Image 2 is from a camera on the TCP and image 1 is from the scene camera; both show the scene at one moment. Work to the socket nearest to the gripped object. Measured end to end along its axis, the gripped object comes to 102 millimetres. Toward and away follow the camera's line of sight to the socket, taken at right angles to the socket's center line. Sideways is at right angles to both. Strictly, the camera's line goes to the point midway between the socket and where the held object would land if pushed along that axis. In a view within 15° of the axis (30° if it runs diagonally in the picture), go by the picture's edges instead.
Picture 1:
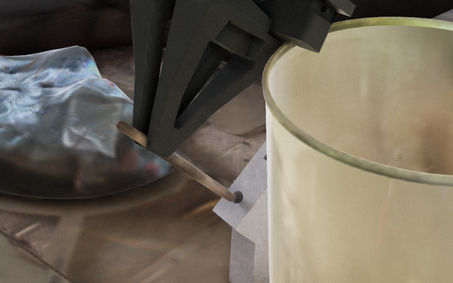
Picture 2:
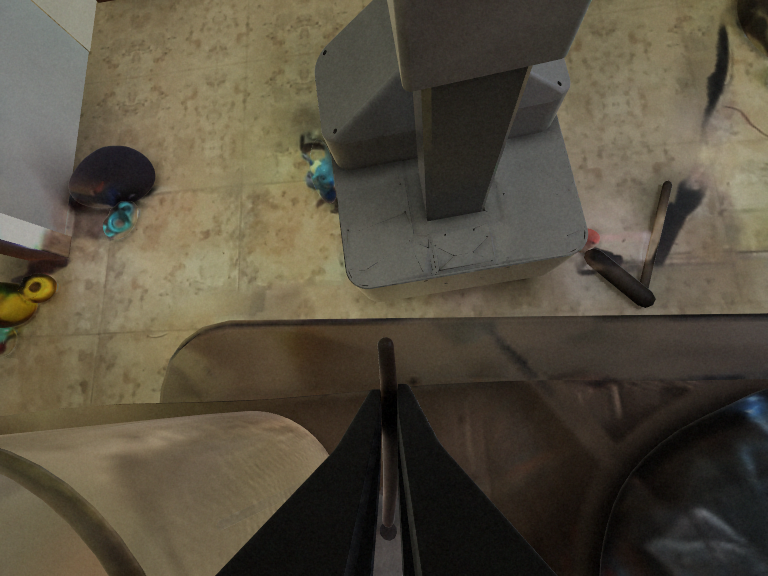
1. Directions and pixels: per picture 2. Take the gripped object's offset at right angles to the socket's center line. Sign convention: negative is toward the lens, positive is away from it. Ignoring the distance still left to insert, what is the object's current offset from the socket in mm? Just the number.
1.9
